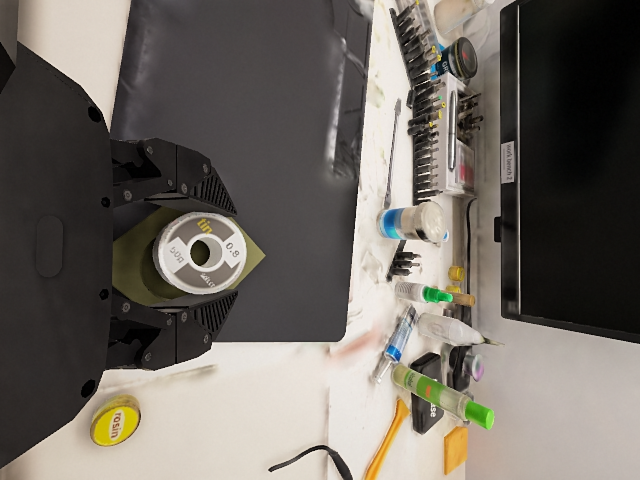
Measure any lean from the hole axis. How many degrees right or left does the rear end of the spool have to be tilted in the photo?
2° left.

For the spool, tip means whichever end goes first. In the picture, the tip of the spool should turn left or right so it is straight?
right

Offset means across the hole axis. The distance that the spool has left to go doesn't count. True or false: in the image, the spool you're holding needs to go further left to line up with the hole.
True

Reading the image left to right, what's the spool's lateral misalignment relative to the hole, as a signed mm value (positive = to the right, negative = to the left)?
+7 mm

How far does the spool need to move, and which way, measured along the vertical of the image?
10 mm toward the bottom
